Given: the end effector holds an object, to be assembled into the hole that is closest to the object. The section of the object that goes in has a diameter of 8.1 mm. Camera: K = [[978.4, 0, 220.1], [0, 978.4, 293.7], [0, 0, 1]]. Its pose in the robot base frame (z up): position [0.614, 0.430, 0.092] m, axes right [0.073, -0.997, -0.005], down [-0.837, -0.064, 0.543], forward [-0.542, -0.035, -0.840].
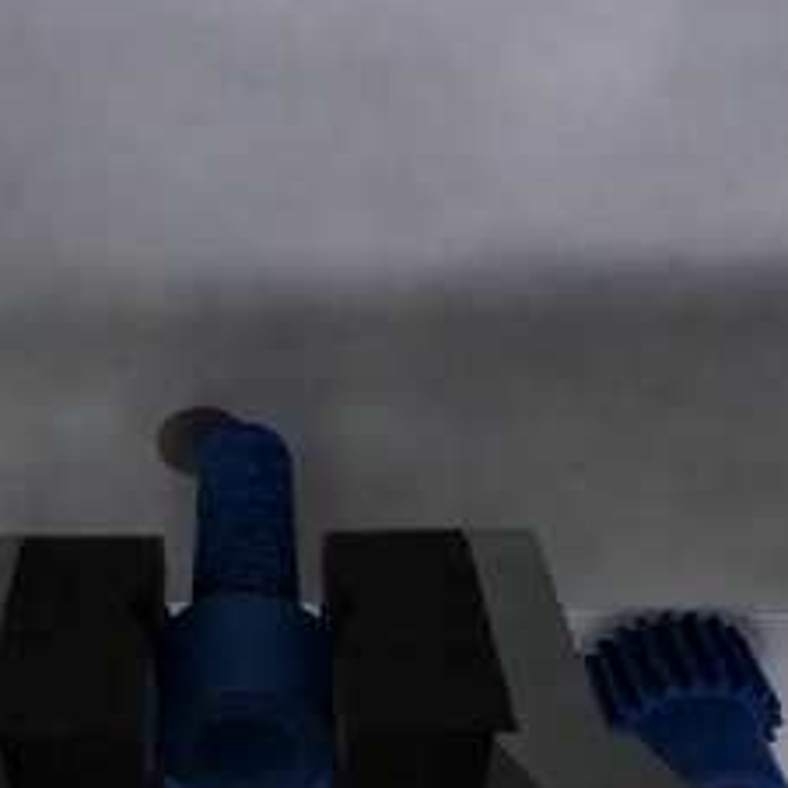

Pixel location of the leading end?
(245, 458)
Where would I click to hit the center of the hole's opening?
(203, 444)
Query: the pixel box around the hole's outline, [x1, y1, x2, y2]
[157, 409, 249, 478]
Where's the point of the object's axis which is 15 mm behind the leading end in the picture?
(245, 593)
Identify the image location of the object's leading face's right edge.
(292, 458)
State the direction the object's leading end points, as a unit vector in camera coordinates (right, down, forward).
[0.02, -0.55, 0.83]
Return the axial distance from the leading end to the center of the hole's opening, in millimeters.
6.2
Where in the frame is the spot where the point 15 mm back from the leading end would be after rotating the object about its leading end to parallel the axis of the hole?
(248, 592)
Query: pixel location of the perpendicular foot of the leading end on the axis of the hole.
(201, 490)
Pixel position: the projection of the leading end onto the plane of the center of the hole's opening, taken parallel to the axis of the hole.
(244, 412)
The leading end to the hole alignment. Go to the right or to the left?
Left
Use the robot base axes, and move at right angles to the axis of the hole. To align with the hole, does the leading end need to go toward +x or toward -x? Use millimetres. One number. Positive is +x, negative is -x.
-4.2
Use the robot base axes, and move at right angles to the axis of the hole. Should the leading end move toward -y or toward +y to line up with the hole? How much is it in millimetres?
3.6 mm +y
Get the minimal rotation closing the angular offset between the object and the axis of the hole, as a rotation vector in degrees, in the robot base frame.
[1, 1, 0]
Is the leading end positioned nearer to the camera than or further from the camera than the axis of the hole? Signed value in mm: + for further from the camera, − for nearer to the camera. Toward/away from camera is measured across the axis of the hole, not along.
-4.0
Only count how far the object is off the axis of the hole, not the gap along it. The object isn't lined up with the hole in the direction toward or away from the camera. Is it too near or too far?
Too near
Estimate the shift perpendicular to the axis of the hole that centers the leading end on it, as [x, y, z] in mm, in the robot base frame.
[-4.2, 3.6, 0.0]
